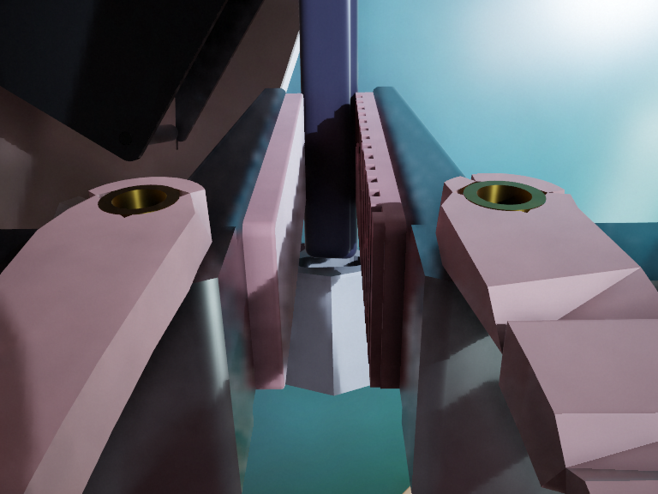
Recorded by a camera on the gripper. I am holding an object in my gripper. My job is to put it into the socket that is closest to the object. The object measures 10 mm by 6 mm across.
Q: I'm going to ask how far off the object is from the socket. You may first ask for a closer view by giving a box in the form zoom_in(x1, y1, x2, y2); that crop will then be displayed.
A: zoom_in(200, 50, 440, 290)
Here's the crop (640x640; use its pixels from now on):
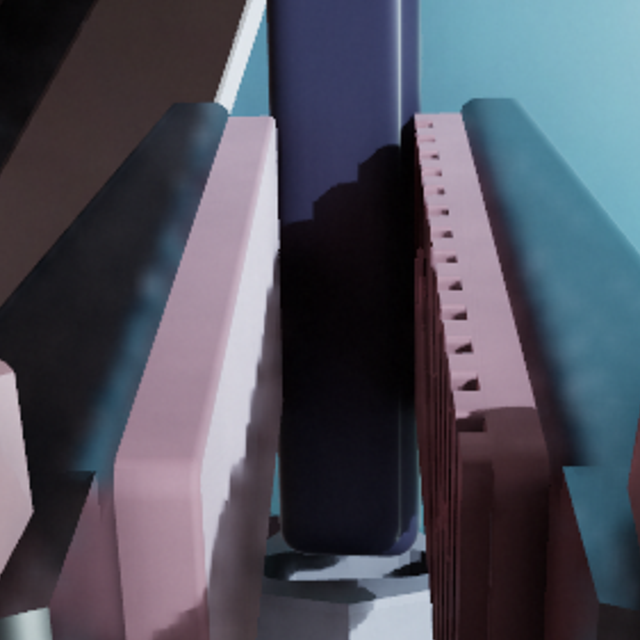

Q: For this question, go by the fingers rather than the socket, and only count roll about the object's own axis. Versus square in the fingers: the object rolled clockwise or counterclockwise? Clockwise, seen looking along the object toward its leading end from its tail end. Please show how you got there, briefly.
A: Across its leading end, its midline runs from (284, 548) to (418, 552)
Square in the fingers, that would run from (283, 550) to (419, 549)
So it's rolled about 7° clockwise
=> Clockwise

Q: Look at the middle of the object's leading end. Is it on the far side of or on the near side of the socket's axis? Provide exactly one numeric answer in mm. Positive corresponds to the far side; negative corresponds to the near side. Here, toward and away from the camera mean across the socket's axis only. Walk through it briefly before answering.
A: Leading end at (351, 550), socket at (347, 563)
Gap along the axis ≈ 1.6 mm
Pushed straight in, it lands at (351, 571)
Its miss has a component of 7.7 px to the near side
Scale that way ≈ 3.31 px/mm
Offset = 7.7 / 3.31 = 2.3 mm
=> -2.3

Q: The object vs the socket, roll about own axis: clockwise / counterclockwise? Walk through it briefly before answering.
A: Across its leading end, its midline runs from (284, 548) to (418, 552)
Matched to the socket, that would run from (283, 551) to (418, 549)
So it's rolled about 8° clockwise
=> Clockwise

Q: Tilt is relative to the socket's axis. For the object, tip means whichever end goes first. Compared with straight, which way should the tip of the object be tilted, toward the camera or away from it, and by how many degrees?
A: Toward the camera, 5°

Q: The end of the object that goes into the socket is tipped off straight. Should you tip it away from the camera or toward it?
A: toward

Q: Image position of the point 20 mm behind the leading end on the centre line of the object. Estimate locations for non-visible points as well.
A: (347, 272)

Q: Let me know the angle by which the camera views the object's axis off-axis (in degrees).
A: 72°

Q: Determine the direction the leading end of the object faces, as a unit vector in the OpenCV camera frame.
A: [0.01, 0.96, 0.29]

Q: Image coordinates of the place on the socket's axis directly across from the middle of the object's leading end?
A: (346, 543)
